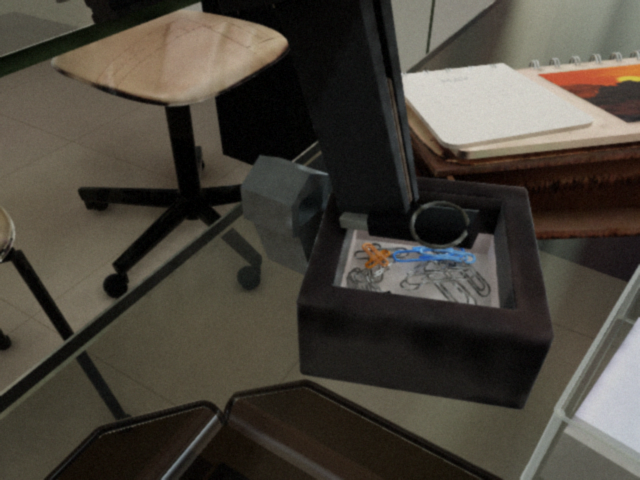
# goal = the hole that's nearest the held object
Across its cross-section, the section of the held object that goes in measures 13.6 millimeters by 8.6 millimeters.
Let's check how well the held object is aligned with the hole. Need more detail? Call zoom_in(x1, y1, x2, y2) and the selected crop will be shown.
zoom_in(290, 80, 520, 310)
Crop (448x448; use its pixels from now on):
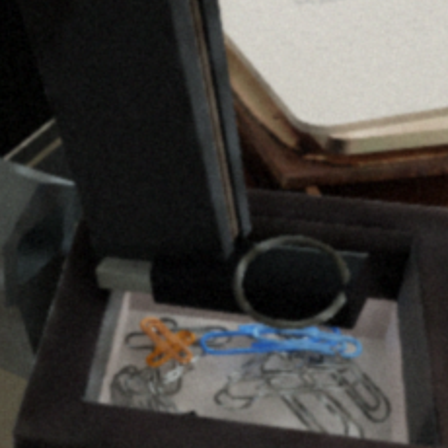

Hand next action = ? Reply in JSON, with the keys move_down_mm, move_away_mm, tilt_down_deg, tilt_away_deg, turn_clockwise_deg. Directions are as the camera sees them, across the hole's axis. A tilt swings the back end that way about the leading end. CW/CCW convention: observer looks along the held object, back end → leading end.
{"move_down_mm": 1.6, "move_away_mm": 4.1, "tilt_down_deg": 12, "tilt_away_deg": 3, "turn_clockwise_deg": 0}

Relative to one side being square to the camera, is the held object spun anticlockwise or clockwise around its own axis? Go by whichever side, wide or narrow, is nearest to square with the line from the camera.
anticlockwise

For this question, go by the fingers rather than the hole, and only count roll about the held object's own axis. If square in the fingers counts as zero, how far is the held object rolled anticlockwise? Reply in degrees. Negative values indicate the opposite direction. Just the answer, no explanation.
-1.0
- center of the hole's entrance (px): (40, 244)
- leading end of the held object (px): (110, 262)
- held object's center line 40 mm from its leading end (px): (319, 286)
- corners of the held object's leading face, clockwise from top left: (122, 236), (125, 256), (99, 289), (95, 268)
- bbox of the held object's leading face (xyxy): [95, 236, 125, 289]
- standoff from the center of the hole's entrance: 17.4 mm
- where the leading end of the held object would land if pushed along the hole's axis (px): (34, 234)
